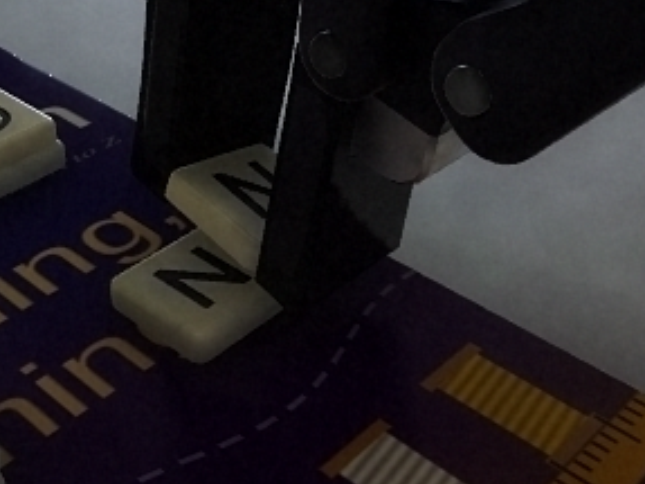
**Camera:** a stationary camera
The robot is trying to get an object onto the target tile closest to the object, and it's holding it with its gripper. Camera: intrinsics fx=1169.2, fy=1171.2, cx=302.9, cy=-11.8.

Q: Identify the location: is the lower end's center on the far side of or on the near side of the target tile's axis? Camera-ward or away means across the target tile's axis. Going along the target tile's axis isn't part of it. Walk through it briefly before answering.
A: Lower end at (252, 214), target tile at (202, 275)
Gap along the axis ≈ 5.4 mm
Pushed straight on, it lands at (253, 245)
Its miss has a component of 27.7 px to the far side
Scale that way ≈ 4.3 px/mm
Offset = 27.7 / 4.3 = 6.4 mm
Answer: far side
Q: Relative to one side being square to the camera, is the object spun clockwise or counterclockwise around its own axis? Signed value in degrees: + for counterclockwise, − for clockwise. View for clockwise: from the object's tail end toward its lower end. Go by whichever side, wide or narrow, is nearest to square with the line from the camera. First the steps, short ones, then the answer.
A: Across its lower end, its midline runs from (208, 176) to (299, 253)
Square to the camera, that would run from (188, 193) to (316, 234)
So it's rolled about 36° clockwise
Answer: -36
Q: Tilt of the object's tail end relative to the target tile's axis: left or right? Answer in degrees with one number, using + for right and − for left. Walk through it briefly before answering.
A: Lower end at (252, 214)
10 mm back along its center line: (270, 156)
If it were straight, that would be at (250, 153)
The difference has a component of 19.7 px right
At about 7.17 px/mm, that's 19.7 / 7.17 = 2.7 mm
Its tail end leans asin(2.7 / 10) = 16° that way, so its lower end points left
Answer: 16
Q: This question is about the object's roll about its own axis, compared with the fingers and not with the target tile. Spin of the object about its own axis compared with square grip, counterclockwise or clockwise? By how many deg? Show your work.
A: Across its lower end, its midline runs from (208, 176) to (299, 253)
Square in the fingers, that would run from (209, 176) to (298, 253)
So it's rolled about 1° counterclockwise
Answer: counterclockwise, 1°
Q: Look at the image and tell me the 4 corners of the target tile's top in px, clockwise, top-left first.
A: (103, 278), (206, 218), (301, 272), (198, 342)
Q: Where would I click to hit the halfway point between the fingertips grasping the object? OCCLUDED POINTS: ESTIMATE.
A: (262, 207)
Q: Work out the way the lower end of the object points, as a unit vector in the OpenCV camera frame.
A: [-0.27, 0.88, 0.40]
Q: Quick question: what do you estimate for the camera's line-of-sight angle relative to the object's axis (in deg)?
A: 55°
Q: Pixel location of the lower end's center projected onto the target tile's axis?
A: (201, 243)
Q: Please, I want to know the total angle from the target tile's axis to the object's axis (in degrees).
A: 16°
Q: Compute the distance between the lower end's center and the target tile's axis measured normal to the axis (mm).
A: 9.8 mm
